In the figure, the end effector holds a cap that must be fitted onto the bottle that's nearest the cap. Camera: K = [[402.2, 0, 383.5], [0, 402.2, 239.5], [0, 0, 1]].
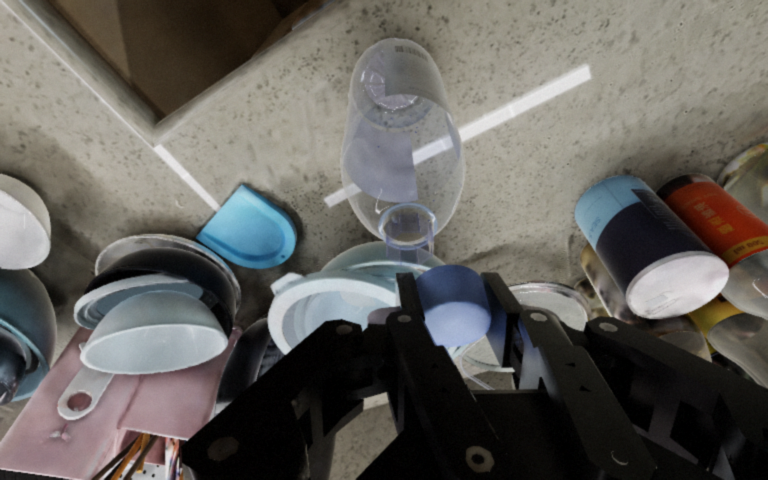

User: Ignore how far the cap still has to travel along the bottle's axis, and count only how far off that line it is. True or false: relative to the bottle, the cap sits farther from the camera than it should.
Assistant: False
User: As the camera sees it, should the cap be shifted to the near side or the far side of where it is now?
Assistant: the far side
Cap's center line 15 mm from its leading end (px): (452, 318)
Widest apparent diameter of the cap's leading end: 72 px
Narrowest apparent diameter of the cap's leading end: 48 px
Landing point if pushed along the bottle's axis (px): (438, 241)
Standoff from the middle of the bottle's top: 31.5 mm
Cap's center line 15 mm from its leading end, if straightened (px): (452, 318)
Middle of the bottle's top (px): (409, 249)
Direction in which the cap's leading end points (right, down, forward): [-0.01, -0.65, 0.76]
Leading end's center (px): (447, 290)
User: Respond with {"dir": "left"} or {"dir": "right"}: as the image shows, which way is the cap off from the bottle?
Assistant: {"dir": "right"}
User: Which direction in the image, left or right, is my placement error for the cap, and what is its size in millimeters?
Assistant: Right, 14.1 mm
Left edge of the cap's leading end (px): (411, 294)
